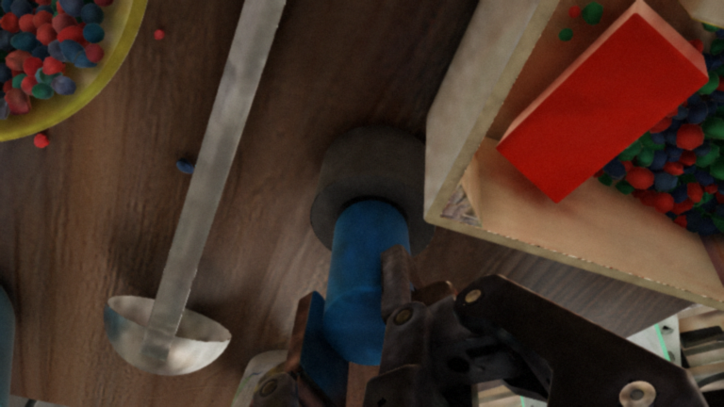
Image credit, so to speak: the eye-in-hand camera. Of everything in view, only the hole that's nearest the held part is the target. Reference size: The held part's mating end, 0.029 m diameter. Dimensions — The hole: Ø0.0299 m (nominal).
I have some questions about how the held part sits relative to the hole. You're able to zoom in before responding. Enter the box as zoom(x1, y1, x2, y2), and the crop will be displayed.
zoom(170, 67, 510, 407)
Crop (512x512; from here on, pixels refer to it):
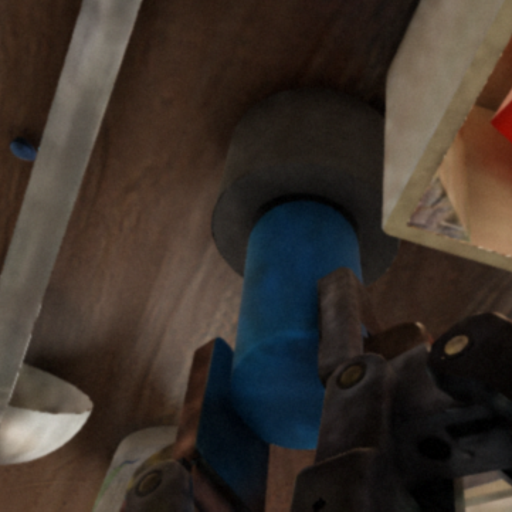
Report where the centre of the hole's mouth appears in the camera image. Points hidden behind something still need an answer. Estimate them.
(304, 236)
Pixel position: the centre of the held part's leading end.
(303, 249)
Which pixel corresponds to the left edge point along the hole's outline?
(248, 228)
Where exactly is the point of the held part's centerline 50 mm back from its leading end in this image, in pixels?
(302, 366)
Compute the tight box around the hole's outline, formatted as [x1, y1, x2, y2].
[249, 193, 361, 276]
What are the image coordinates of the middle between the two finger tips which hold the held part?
(295, 338)
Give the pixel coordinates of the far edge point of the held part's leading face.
(297, 296)
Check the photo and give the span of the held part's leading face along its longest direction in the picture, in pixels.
111 px
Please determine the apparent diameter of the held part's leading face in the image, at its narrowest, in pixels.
96 px
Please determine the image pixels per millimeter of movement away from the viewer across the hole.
2.7
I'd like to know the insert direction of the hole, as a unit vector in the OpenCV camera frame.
[0.10, -0.65, 0.75]
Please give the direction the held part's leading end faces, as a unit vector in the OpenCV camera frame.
[0.02, -0.45, 0.89]
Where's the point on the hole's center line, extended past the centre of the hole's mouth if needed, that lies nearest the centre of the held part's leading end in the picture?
(303, 248)
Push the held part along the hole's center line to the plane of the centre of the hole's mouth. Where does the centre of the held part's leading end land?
(304, 237)
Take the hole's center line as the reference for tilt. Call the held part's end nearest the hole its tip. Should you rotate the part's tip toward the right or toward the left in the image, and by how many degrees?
Toward the right, 4°
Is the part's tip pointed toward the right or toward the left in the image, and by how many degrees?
Toward the left, 4°
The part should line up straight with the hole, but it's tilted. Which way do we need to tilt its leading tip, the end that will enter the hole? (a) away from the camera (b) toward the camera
b
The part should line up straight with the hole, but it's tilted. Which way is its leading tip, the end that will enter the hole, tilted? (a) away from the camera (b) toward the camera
a
